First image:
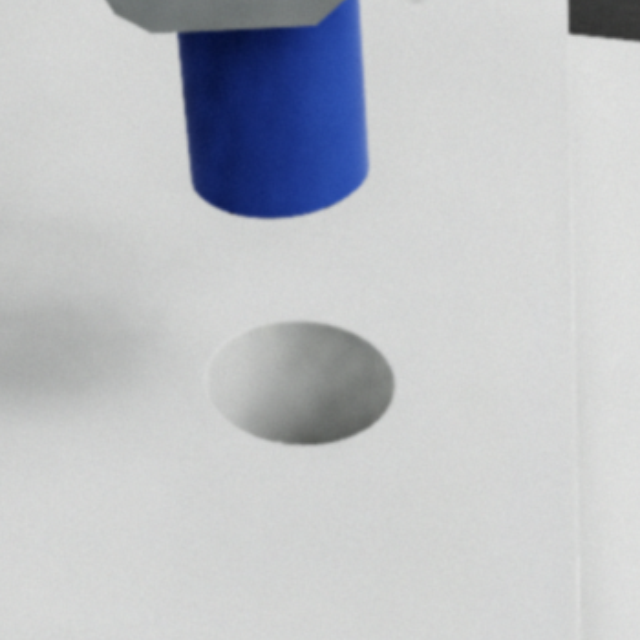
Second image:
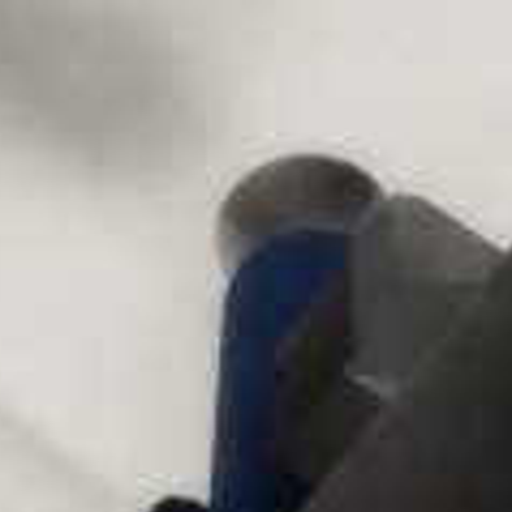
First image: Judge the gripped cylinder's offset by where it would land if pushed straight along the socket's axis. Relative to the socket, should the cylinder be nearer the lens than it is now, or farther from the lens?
Nearer
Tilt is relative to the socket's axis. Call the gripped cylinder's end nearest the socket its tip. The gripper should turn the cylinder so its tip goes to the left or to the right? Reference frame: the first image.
So the tip goes to the left.
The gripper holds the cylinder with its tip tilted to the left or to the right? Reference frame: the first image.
The tip is tilted to the right.
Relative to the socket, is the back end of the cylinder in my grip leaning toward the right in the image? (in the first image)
No
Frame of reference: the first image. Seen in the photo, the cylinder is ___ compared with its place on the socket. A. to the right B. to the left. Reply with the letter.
B
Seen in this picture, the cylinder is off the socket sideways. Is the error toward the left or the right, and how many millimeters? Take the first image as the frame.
Toward the left, 3 mm
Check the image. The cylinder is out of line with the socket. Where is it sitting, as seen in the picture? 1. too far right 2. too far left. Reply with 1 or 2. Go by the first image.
2
